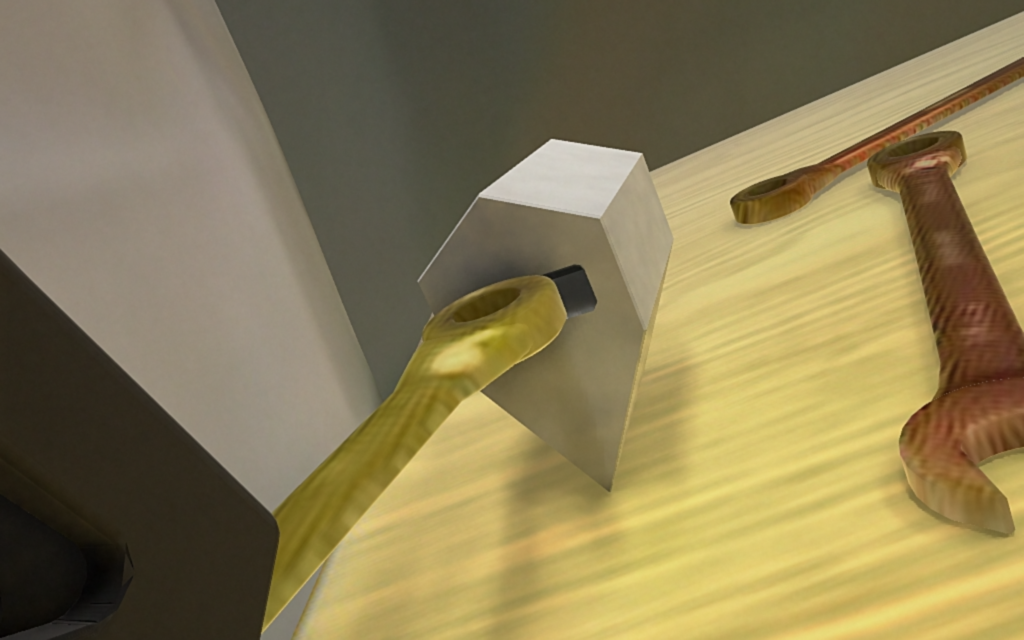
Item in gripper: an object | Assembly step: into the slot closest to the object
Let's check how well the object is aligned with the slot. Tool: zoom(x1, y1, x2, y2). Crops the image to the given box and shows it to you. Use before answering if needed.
zoom(120, 90, 660, 630)
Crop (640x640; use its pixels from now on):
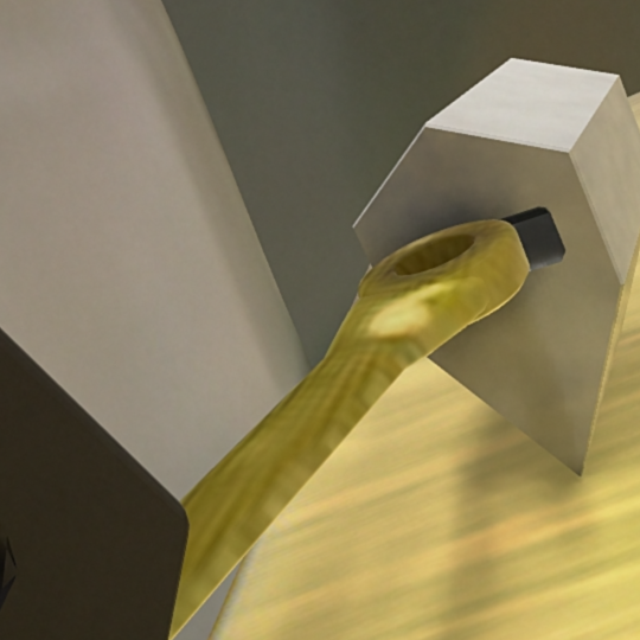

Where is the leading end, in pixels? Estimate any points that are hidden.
[476, 242]

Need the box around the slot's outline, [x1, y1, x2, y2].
[400, 203, 569, 302]

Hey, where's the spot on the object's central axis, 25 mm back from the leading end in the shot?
[397, 328]

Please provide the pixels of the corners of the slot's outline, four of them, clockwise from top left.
[400, 252], [546, 203], [569, 259], [423, 302]

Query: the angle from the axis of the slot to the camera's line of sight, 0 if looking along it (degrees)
27.8

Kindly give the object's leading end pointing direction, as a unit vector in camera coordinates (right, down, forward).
[0.40, -0.45, 0.80]

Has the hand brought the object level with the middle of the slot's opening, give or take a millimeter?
Yes

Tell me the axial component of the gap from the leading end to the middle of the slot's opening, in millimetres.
0.3

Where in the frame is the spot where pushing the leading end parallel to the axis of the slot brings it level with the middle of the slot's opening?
[477, 241]

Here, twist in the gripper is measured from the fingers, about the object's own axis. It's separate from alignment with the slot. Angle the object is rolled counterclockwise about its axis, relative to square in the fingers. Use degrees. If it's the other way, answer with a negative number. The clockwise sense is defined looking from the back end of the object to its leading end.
-1.5

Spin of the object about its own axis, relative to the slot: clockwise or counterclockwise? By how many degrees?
2.6 degrees clockwise

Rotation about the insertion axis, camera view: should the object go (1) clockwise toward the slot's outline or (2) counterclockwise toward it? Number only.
2

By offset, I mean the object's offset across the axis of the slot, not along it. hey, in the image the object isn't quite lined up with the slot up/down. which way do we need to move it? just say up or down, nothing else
down

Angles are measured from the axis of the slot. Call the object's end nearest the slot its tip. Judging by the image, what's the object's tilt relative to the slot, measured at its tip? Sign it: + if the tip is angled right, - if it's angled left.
7.0°

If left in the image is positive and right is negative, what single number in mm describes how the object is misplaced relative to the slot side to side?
+0.8 mm

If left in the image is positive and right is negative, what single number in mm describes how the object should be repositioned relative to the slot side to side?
-0.8 mm

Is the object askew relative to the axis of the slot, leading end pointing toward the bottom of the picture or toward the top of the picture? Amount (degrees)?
4.1 degrees up

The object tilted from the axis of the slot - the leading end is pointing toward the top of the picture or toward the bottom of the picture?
Up
